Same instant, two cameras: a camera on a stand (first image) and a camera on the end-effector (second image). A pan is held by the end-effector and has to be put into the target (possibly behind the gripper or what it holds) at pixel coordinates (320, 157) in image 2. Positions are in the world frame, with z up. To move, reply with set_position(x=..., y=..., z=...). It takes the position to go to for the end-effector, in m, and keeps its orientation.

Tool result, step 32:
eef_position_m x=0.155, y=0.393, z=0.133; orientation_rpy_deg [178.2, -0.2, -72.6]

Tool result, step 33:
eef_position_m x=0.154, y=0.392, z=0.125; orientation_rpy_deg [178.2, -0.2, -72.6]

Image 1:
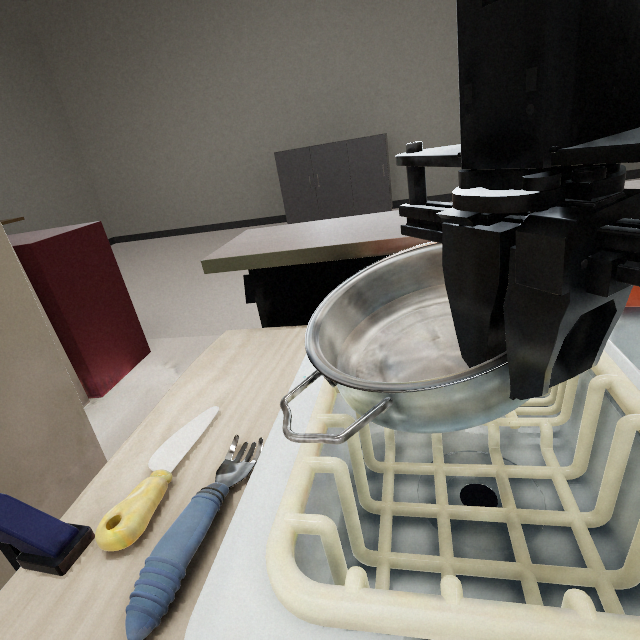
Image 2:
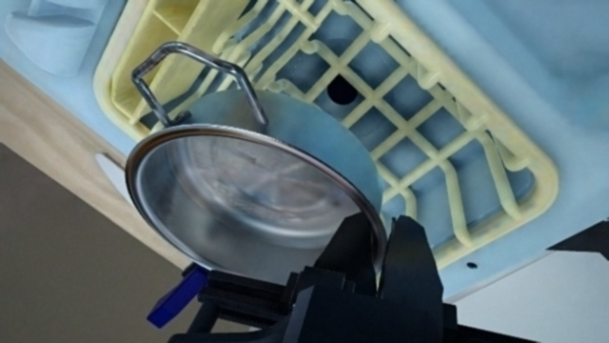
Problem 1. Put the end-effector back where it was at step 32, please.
set_position(x=0.155, y=0.393, z=0.133)
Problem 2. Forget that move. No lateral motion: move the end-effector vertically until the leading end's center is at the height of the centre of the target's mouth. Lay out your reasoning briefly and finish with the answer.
Now at x=0.154, y=0.392, z=0.125
Move by x=0.000, y=0.000, z=-0.018
x: 0.154 + 0.000 = 0.154
y: 0.392 + 0.000 = 0.392
z: 0.125 - 0.018 = 0.107
Answer: set_position(x=0.154, y=0.392, z=0.107)
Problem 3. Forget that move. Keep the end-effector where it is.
set_position(x=0.154, y=0.392, z=0.125)
